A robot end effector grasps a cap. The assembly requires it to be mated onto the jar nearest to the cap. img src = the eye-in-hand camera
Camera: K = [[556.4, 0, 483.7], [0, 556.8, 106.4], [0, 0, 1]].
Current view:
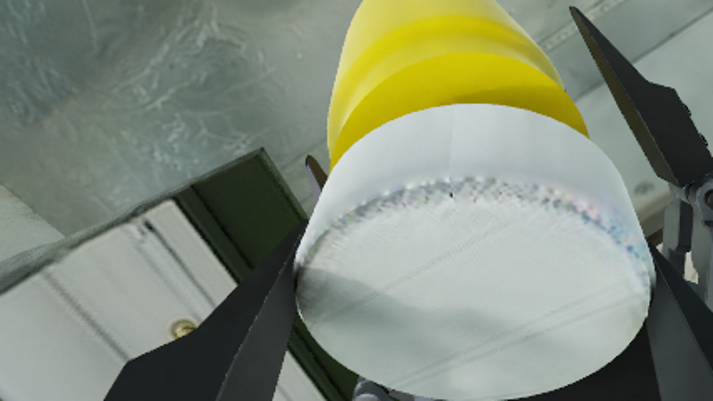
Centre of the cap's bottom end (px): (475, 230)
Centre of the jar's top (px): (466, 181)
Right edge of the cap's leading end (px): (630, 207)
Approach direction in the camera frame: [-0.17, -0.34, 0.93]
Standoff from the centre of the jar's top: 11.2 mm
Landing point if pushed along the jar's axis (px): (466, 200)
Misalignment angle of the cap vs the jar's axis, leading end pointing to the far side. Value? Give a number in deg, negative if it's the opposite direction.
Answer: -12
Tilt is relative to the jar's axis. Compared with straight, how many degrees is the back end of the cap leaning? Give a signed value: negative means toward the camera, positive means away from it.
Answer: +12°
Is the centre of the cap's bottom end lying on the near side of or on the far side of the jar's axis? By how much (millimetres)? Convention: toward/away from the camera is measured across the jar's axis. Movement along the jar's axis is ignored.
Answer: Far side, 4.3 mm
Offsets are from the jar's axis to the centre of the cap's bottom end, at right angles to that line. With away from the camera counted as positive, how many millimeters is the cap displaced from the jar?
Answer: 4.3 mm
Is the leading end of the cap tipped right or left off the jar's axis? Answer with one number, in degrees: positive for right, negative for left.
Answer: +13
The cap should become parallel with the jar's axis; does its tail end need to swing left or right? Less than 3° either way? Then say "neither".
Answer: Right
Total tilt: 17°
